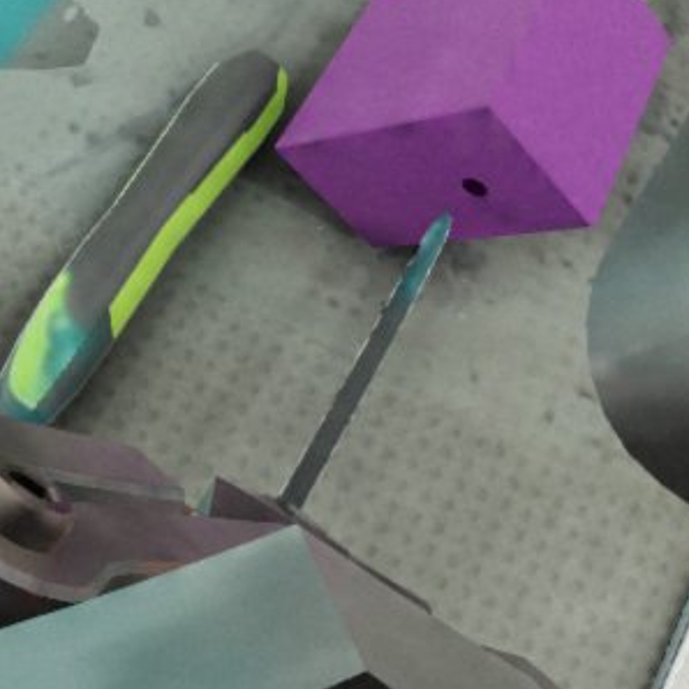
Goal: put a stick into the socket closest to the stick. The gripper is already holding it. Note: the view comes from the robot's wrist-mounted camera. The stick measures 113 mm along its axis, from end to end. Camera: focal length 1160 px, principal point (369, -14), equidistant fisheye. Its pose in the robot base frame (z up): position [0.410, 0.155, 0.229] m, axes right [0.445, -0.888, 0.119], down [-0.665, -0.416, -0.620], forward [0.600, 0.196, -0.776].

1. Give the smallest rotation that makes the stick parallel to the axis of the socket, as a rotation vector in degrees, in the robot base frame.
[0, -10, -1]

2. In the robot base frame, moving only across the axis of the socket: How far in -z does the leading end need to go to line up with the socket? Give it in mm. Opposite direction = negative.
-2.0
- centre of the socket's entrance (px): (474, 187)

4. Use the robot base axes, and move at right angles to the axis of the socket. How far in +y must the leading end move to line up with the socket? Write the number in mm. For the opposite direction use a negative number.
-2.1
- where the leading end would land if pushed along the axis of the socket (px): (461, 187)

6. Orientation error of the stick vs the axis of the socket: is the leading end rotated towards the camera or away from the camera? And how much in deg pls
away, 10.1°

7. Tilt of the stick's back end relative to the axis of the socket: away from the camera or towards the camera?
towards
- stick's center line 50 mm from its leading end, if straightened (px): (307, 468)
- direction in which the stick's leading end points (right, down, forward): [0.40, -0.55, 0.73]

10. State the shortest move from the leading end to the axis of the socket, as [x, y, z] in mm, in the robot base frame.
[0.0, -2.1, 2.0]

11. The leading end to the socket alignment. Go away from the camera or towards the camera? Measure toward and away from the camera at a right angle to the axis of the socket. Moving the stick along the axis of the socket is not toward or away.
towards

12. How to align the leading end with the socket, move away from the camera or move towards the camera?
towards
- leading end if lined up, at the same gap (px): (459, 216)
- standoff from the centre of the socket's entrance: 6.5 mm
